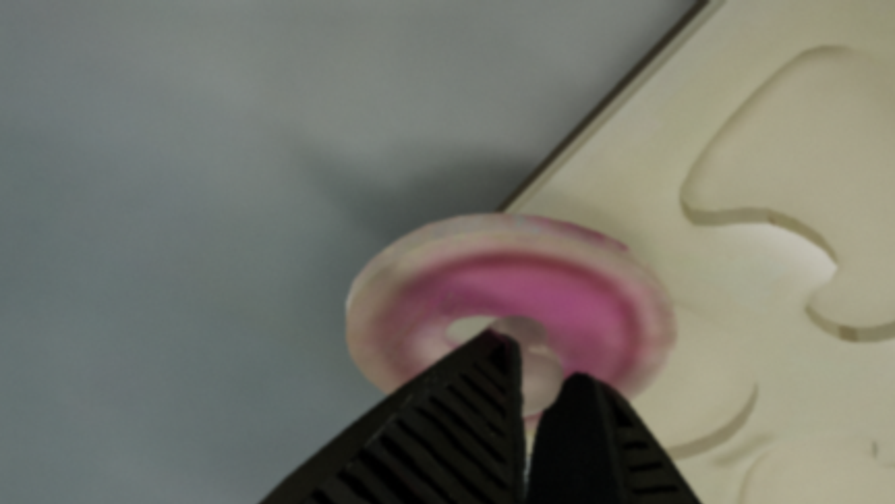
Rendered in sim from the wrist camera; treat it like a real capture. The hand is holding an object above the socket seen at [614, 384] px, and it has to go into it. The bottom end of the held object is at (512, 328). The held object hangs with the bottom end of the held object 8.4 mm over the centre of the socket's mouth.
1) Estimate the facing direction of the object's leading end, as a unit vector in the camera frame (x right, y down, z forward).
[-0.09, -0.74, 0.66]
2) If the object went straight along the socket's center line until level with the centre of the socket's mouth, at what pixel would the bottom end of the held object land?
(517, 284)
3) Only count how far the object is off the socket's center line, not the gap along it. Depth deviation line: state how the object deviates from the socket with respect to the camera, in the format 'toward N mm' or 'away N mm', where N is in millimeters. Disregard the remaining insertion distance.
toward 21 mm
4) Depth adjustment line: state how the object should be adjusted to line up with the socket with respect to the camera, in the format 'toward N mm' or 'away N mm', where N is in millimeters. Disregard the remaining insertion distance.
away 21 mm
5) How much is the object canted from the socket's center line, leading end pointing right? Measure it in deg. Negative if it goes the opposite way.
-10
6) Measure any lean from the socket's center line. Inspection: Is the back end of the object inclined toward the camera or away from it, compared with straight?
The back end is inclined 2° away from the camera.
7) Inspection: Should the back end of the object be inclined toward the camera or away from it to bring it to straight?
The back end should be inclined 2° toward the camera.
